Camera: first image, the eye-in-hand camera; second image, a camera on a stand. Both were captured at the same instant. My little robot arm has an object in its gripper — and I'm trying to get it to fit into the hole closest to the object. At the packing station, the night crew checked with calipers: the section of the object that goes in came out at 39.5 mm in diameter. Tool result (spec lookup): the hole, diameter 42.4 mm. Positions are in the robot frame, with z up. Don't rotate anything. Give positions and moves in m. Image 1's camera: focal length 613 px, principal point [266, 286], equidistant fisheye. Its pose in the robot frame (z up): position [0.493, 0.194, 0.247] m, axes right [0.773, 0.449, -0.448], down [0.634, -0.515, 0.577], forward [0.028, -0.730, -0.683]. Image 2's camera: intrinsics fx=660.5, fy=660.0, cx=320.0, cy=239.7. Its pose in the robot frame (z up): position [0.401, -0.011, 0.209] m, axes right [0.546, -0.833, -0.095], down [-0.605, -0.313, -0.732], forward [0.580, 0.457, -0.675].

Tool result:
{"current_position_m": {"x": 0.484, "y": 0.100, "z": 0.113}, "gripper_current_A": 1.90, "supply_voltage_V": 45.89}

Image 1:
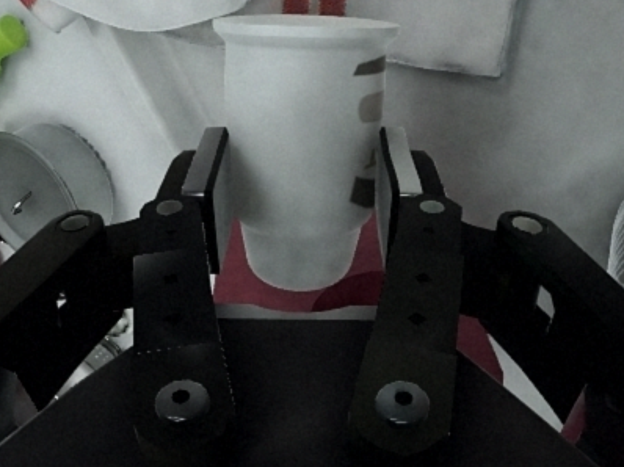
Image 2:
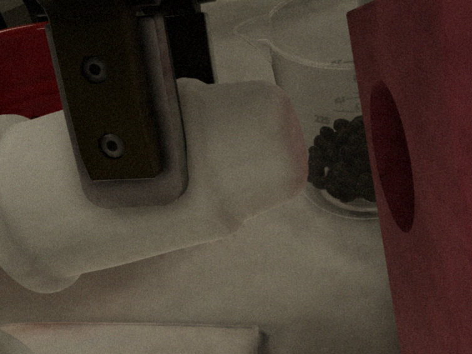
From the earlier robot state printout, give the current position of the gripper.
{"x": 0.484, "y": 0.100, "z": 0.113}

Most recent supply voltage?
45.89 V
